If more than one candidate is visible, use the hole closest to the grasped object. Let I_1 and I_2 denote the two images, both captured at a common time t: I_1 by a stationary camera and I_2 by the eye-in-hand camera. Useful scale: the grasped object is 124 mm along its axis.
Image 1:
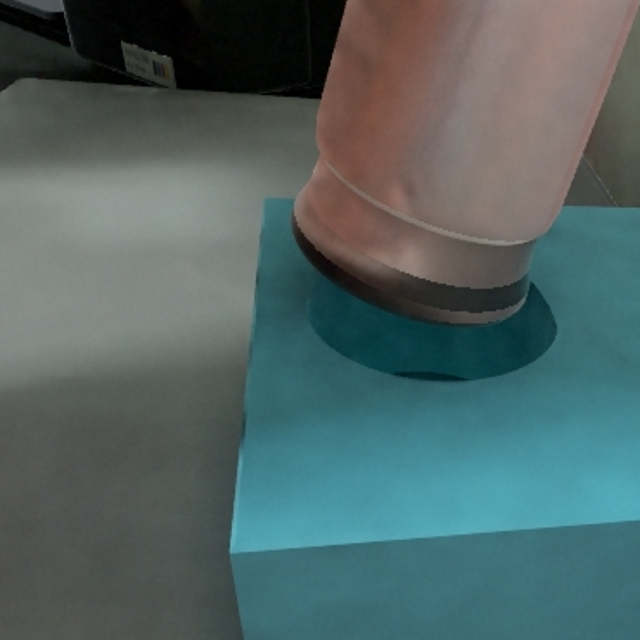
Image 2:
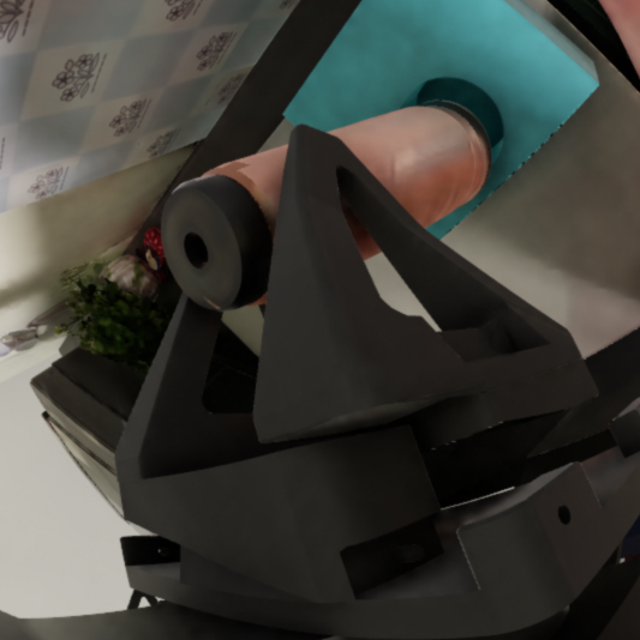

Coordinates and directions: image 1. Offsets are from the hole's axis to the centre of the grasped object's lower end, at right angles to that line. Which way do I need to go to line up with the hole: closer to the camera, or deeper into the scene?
Closer to the camera.
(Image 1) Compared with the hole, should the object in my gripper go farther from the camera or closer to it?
It should go closer to the camera.
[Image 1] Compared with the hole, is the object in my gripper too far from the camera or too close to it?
It's too far from the camera.
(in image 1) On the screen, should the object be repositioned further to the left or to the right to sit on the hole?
It should be repositioned further to the right.
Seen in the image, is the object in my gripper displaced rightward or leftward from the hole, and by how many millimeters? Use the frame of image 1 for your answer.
Leftward, 5 mm
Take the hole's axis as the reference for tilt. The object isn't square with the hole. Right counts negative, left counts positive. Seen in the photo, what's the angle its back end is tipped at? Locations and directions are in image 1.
-15°
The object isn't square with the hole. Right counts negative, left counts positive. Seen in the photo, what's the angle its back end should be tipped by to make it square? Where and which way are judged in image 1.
15°
